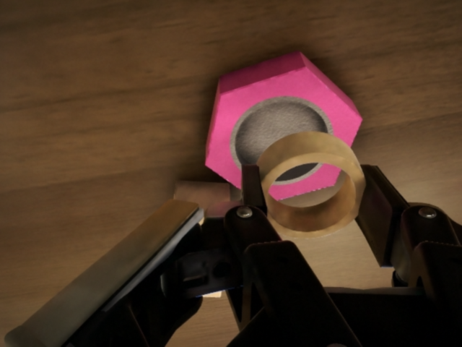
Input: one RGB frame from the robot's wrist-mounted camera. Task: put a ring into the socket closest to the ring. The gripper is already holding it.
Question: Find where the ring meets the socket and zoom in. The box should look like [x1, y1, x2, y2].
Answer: [140, 0, 390, 250]
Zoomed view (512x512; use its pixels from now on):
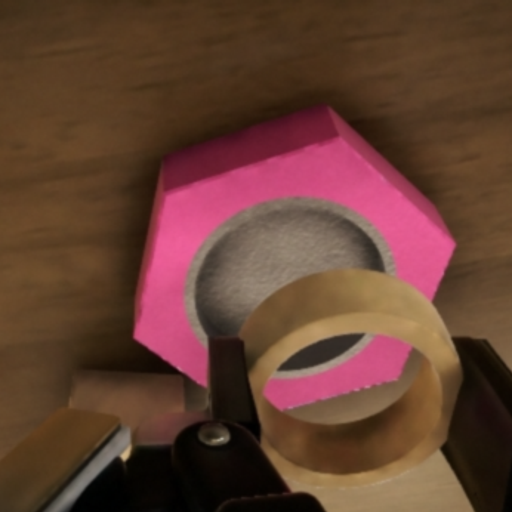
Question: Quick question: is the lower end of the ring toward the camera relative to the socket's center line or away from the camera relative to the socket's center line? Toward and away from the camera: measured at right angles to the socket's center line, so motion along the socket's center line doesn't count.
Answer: toward
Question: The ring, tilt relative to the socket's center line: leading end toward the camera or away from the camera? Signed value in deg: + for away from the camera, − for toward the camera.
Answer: 0
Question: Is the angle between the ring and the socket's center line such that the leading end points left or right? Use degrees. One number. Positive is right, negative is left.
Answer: 1
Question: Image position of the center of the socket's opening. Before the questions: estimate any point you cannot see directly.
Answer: (290, 294)
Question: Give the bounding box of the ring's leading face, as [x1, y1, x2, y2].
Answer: [231, 267, 445, 438]
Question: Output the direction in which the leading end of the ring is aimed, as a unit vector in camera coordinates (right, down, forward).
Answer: [-0.01, -0.59, 0.81]
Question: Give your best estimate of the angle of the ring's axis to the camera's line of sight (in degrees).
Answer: 38°
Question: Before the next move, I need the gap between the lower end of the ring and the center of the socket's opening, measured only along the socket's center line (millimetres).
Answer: 32 mm
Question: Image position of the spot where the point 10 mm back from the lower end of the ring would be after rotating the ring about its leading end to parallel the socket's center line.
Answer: (347, 391)
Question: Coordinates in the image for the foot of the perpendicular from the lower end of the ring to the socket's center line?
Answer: (310, 381)
